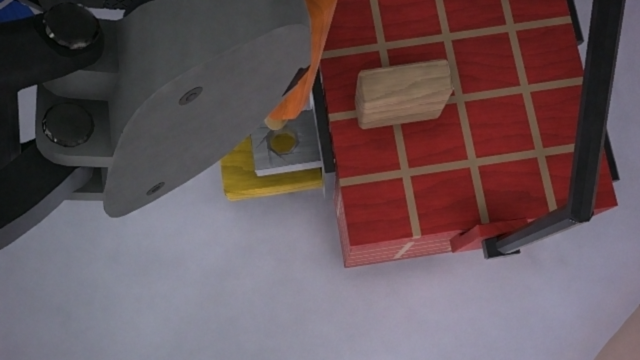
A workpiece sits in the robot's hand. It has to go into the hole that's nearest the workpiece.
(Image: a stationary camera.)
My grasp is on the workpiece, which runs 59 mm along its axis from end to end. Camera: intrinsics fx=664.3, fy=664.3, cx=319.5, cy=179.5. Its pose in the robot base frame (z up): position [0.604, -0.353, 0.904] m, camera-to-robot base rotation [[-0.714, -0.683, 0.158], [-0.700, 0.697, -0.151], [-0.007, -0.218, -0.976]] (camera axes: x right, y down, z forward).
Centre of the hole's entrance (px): [282, 139]
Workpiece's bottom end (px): [274, 125]
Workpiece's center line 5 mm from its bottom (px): [275, 116]
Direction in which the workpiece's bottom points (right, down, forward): [-0.16, 0.37, 0.91]
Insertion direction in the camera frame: [0.01, 0.22, 0.98]
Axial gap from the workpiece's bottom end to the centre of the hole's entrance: 11 mm
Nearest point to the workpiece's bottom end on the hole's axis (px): [279, 128]
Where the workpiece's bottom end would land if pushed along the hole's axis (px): [277, 136]
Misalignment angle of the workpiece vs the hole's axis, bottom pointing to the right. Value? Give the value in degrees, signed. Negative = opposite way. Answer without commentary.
-11
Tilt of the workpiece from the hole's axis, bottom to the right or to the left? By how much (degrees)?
11 degrees left
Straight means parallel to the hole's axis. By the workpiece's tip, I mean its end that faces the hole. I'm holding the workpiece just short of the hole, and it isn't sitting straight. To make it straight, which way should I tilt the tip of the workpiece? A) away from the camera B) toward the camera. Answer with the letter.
A
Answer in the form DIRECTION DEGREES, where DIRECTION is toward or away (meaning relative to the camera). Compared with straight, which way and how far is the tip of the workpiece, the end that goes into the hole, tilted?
toward 7
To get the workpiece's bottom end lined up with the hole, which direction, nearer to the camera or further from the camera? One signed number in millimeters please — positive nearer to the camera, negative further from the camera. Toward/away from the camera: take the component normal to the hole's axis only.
1
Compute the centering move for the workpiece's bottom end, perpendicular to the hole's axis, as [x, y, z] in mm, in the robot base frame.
[-1.7, -0.4, 0.0]
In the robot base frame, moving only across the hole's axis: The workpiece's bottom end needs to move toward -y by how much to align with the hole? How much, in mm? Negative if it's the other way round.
0
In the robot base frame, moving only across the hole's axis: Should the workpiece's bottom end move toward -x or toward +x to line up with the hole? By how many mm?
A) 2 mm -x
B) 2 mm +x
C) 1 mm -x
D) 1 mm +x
A
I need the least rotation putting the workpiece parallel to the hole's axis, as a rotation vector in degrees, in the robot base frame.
[-13, 0, 0]
